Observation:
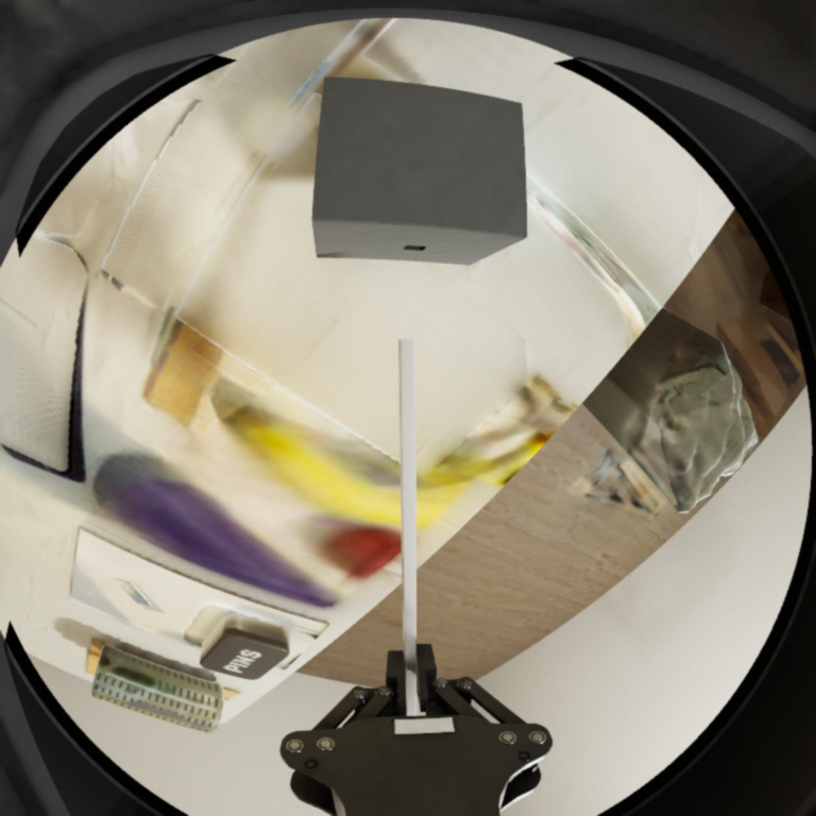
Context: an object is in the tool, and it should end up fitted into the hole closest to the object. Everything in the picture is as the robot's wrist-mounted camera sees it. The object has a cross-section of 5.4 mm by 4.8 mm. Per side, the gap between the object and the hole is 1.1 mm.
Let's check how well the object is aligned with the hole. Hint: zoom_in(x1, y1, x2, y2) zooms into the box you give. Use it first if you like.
zoom_in(340, 210, 610, 480)
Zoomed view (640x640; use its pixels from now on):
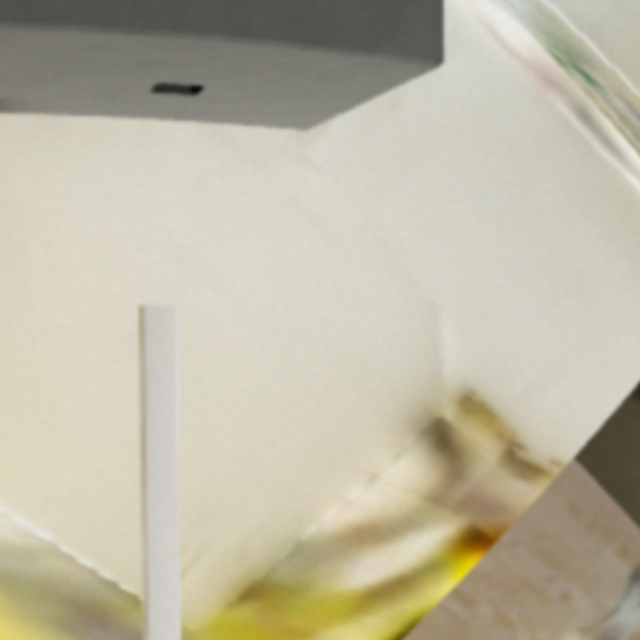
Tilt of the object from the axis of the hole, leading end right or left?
left
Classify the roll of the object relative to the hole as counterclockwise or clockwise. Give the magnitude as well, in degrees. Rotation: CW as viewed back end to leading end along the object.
Unclear from this view: probably between 5° clockwise and 28° counterclockwise. A closer look or another angle would help.
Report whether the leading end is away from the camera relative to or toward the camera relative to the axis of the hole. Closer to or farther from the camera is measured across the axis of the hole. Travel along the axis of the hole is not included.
toward
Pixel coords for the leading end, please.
(157, 305)
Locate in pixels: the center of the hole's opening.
(176, 89)
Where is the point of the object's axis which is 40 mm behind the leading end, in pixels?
(160, 569)
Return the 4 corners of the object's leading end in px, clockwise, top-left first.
(137, 305), (141, 305), (178, 305), (173, 305)
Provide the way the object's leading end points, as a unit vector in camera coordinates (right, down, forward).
[-0.01, -0.99, -0.16]
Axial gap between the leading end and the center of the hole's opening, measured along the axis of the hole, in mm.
34 mm
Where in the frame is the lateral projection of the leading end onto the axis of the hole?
(171, 306)
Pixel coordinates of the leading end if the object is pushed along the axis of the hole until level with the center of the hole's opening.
(163, 78)
